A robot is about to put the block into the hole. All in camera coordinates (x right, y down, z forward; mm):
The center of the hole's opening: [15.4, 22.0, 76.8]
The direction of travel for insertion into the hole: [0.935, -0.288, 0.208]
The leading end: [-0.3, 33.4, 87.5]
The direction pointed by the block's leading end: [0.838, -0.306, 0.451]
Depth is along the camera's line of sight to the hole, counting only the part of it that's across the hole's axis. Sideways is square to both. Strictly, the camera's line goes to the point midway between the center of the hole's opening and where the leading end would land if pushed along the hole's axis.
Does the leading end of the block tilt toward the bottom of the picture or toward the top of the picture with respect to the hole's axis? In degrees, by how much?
7° up
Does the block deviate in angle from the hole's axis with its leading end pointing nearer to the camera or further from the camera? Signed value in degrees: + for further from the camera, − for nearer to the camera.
+13
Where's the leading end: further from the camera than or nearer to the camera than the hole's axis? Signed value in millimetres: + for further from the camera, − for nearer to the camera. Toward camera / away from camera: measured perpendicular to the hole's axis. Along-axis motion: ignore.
+15.6
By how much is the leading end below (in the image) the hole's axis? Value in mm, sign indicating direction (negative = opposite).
+1.0
